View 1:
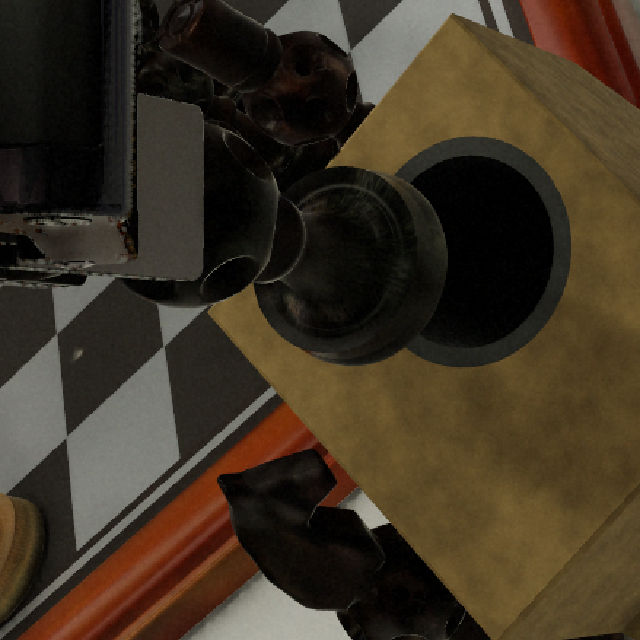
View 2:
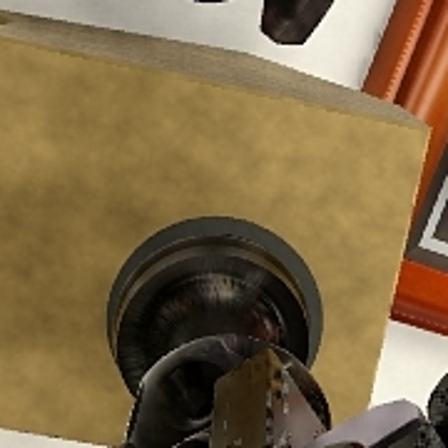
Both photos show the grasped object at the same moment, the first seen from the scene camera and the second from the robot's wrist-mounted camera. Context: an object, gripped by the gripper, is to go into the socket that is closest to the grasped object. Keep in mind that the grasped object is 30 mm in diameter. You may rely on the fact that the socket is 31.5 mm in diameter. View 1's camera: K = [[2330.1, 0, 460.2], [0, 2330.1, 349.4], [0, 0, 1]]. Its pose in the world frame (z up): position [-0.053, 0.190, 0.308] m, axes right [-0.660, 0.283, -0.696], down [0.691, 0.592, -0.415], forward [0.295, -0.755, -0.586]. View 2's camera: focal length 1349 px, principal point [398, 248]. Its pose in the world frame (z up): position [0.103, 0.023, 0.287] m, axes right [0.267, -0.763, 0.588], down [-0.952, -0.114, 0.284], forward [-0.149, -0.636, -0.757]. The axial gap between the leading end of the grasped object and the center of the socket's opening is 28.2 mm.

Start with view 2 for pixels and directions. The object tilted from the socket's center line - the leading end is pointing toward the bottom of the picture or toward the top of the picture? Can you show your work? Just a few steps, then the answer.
Leading end at [212, 327]
10 mm back along its center line: [214, 348]
If it were straight, that would be at [211, 343]
The difference has a component of 5.4 px toward the bottom of the picture
At about 6.58 px/mm, that's 5.4 / 6.58 = 0.8 mm
Its back end leans asin(0.8 / 10) = 5° that way, so its leading end points toward the top of the picture
Answer: up
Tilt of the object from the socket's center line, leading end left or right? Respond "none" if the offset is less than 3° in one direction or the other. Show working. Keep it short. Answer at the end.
Leading end at [212, 327]
10 mm back along its center line: [214, 348]
If it were straight, that would be at [211, 343]
The difference has a component of 2.9 px right
At about 6.85 px/mm, that's 2.9 / 6.85 = 0.4 mm
Its back end leans asin(0.4 / 10) = 2° that way, so its leading end points left
Answer: none
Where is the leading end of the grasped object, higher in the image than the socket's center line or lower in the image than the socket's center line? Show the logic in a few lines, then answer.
Leading end at [212, 327], socket at [215, 322]
Gap along the axis ≈ 28.2 mm
Pushed straight in, it lands at [214, 287]
Its miss has a component of 34.5 px toward the top of the picture
Scale that way ≈ 5.56 px/mm
Offset = 34.5 / 5.56 = 6.2 mm
Answer: higher
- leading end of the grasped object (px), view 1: [362, 269]
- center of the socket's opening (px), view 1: [465, 251]
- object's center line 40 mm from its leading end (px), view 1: [220, 217]
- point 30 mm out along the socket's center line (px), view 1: [375, 232]
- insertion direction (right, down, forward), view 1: [0.46, 0.06, 0.89]
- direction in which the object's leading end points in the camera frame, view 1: [0.45, 0.15, 0.88]
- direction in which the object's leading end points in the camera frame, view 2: [-0.16, -0.27, 0.95]
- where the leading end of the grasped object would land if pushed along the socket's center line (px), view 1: [448, 285]
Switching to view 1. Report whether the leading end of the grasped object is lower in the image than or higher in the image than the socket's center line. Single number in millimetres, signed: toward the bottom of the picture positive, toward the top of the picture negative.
5.9
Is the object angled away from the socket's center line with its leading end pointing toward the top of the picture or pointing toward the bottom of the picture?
down
